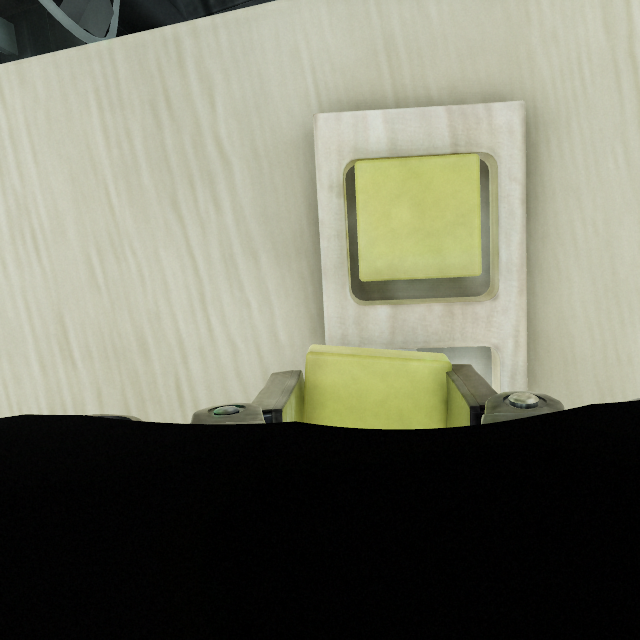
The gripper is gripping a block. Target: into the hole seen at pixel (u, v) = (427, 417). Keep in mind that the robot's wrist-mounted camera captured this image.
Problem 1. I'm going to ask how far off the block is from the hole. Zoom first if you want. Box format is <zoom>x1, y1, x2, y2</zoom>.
<zoom>150, 170, 540, 560</zoom>
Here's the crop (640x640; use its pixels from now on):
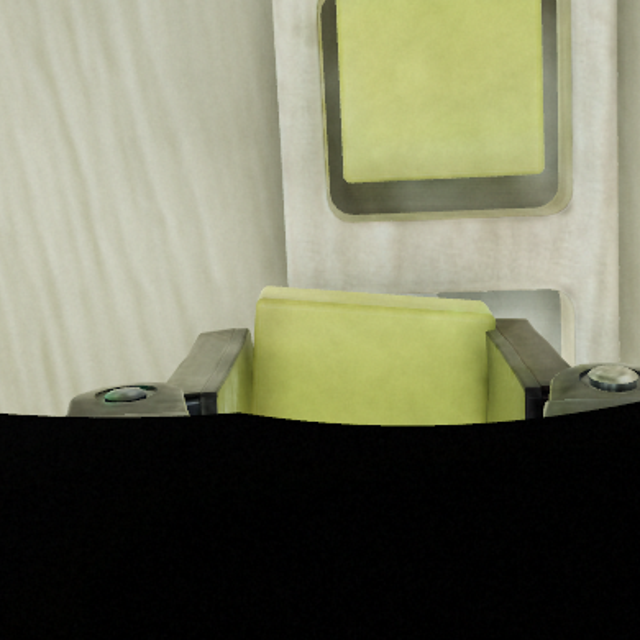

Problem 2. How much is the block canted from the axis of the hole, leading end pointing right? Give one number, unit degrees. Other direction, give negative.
-1

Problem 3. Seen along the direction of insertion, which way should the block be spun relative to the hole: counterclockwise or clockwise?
It should be spun counterclockwise.

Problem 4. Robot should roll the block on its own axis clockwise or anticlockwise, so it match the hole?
anticlockwise

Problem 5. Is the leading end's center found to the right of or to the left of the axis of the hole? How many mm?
Left, 13.3 mm

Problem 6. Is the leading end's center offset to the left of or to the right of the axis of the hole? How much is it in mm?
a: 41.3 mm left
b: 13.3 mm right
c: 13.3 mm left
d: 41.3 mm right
c

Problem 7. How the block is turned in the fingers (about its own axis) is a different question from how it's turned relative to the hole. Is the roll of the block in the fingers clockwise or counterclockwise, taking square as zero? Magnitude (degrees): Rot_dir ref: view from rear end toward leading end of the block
Clockwise, 7 deg

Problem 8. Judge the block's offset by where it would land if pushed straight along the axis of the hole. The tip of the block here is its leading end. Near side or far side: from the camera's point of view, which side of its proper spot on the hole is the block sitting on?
Near side

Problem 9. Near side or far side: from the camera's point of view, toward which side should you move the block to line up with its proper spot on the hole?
Far side
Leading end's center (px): [365, 400]
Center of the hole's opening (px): [455, 406]
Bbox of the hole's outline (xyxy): [331, 287, 578, 519]
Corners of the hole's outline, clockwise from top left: [331, 295], [575, 287], [578, 516], [341, 519]
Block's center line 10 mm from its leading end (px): [367, 422]
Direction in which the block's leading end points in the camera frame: [0.06, -0.14, 0.99]

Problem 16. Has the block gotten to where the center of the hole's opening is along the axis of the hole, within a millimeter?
No
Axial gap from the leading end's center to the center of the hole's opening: 25.3 mm
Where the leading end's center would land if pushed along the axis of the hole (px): [364, 358]
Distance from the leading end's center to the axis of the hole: 17.1 mm
